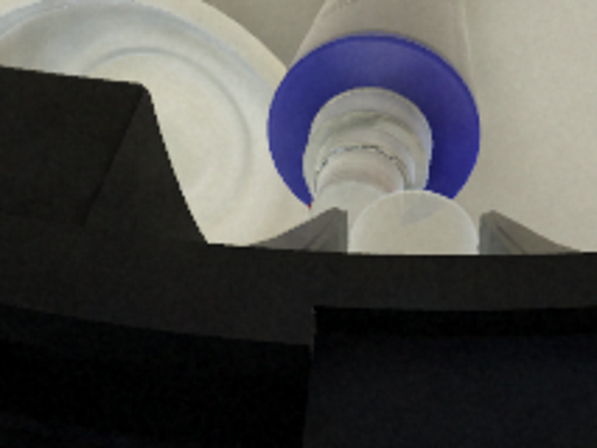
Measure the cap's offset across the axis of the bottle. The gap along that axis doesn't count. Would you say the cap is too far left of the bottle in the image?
No
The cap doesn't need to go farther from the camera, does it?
Yes, it does.
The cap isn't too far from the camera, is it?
No, it isn't.
